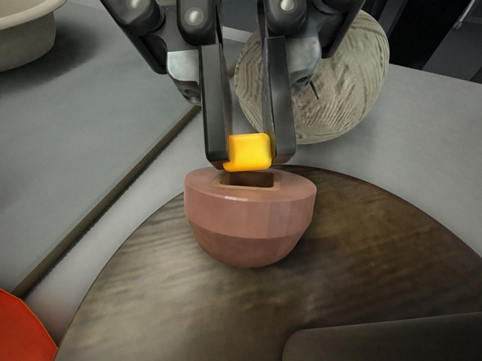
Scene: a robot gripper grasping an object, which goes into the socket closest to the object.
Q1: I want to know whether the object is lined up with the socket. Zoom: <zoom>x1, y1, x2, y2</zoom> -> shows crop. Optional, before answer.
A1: <zoom>190, 100, 290, 200</zoom>
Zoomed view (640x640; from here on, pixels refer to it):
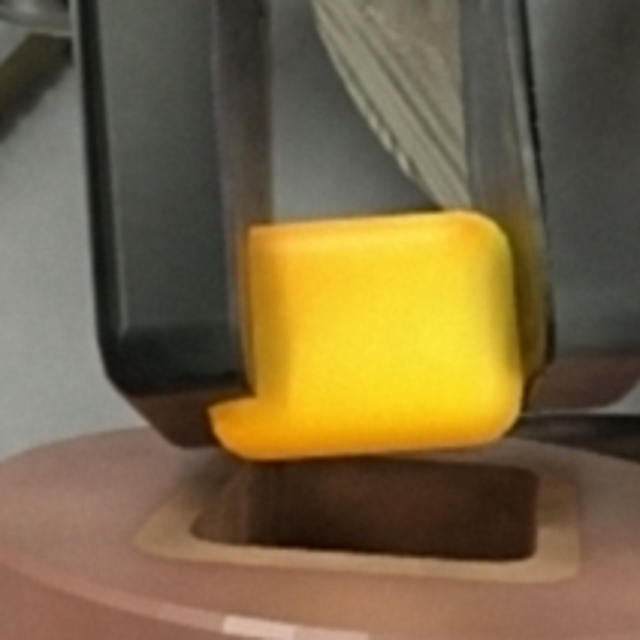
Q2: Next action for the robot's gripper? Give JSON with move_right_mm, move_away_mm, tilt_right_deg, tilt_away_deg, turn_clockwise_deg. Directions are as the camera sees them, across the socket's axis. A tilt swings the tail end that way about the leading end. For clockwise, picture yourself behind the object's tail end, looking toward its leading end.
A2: {"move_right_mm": -0.1, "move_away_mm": -0.1, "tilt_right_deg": 9, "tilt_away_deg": -5, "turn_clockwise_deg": 0}
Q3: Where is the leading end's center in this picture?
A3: (388, 438)
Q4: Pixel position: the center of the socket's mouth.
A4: (382, 499)
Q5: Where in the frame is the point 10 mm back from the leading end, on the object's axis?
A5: (374, 262)
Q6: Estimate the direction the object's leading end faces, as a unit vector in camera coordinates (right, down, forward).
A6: [0.09, 0.98, 0.17]
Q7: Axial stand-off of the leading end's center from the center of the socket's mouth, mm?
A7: 4 mm
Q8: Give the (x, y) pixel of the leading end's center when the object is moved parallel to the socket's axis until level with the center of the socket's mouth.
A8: (384, 498)
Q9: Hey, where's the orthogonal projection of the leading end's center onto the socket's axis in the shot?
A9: (387, 438)
